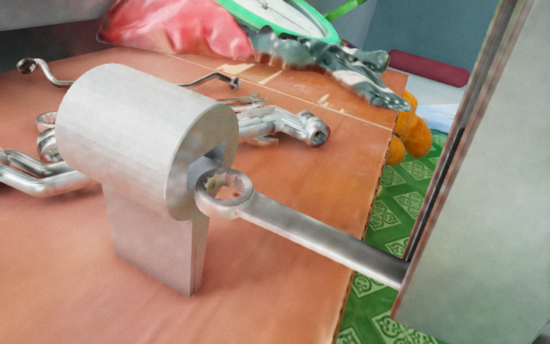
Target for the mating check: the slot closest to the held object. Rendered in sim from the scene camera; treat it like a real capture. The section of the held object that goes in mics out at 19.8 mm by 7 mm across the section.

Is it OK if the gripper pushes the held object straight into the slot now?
No. Roll the held object 5.5° clockwise, as seen from its tail end. Move the held object 0.6 cm up in the image and 0.4 cm farther from the camera. Then guide it straight in.
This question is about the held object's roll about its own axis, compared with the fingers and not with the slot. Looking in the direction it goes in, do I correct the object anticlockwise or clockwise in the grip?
clockwise
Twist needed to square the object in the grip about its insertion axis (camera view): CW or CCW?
CW
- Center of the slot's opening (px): (207, 164)
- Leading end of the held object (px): (200, 181)
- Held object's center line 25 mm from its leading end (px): (263, 211)
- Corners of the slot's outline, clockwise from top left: (187, 166), (226, 139), (223, 162), (186, 192)
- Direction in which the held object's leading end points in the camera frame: [-0.89, -0.38, 0.25]
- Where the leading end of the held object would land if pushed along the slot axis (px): (195, 178)
